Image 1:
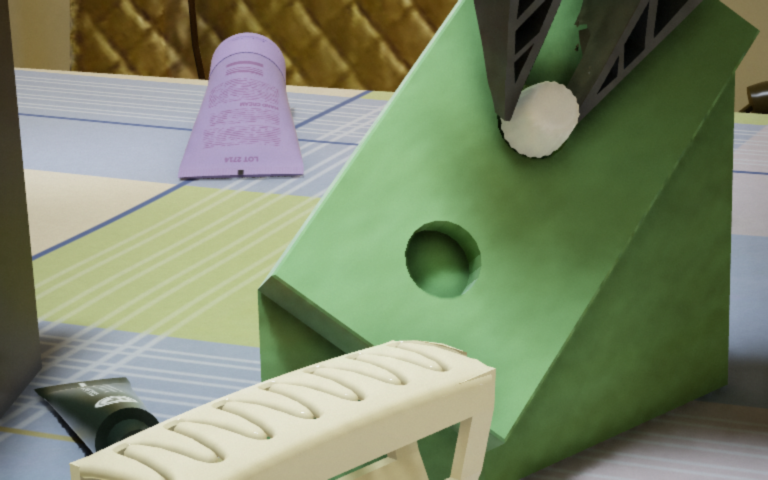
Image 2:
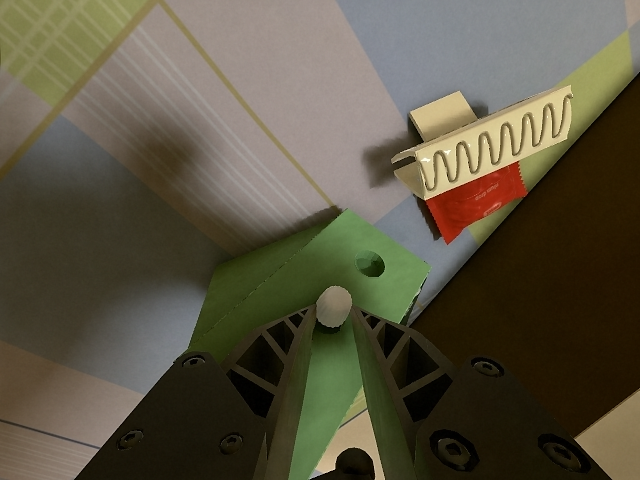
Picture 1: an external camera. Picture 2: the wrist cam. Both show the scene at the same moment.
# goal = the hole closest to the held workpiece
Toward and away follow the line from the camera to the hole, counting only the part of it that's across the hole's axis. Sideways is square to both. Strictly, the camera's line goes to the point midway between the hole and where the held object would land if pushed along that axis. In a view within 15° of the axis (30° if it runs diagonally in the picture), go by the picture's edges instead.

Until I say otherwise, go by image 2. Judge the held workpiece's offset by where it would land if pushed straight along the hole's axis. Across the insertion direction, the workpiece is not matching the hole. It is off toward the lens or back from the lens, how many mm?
Back from the lens, 2 mm.

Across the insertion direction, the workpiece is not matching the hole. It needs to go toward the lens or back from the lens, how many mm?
Toward the lens, 2 mm.

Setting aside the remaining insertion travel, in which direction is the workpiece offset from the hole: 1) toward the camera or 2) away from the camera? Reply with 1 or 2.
2
